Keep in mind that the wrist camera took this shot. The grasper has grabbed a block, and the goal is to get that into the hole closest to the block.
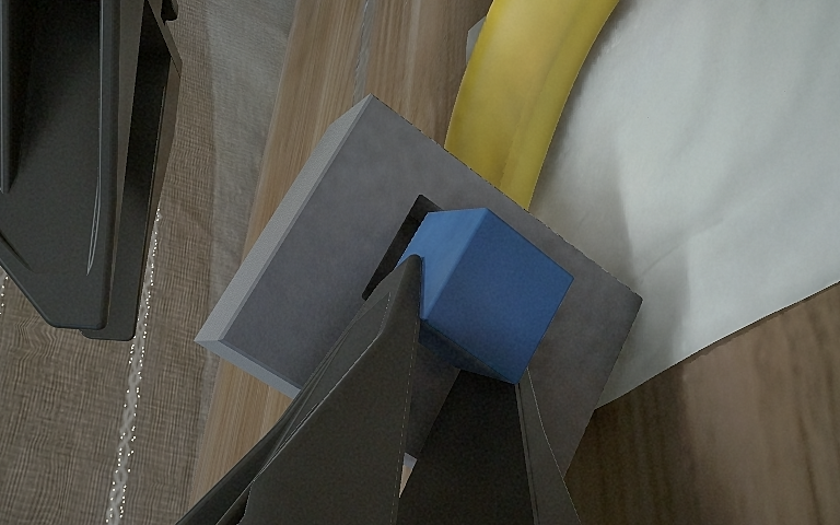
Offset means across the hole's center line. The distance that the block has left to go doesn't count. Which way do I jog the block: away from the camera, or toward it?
away
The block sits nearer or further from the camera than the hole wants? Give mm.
Nearer, 1 mm.
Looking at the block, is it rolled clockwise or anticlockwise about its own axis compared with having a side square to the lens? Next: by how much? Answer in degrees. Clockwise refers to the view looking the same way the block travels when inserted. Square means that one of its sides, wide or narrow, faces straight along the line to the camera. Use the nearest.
clockwise, 27°
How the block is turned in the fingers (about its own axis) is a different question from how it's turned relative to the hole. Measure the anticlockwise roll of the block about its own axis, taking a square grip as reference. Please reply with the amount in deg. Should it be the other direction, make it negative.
-1
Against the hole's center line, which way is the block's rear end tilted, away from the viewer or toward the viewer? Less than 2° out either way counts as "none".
none
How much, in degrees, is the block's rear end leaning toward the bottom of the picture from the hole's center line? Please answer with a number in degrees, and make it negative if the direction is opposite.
6
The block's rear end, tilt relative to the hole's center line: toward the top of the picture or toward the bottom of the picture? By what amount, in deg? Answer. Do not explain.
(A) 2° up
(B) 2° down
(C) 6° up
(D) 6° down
D
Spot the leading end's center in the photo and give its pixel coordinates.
[442, 290]
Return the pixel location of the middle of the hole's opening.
[439, 277]
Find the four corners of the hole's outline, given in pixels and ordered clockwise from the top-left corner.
[419, 193], [511, 259], [459, 362], [360, 297]
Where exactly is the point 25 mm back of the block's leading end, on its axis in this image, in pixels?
[501, 297]
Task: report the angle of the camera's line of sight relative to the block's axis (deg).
28°
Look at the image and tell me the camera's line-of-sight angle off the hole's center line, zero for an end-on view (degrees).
26°
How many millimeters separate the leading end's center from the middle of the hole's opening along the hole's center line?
2 mm
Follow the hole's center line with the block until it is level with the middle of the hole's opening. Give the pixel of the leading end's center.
[437, 291]
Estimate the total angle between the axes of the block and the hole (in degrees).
6°
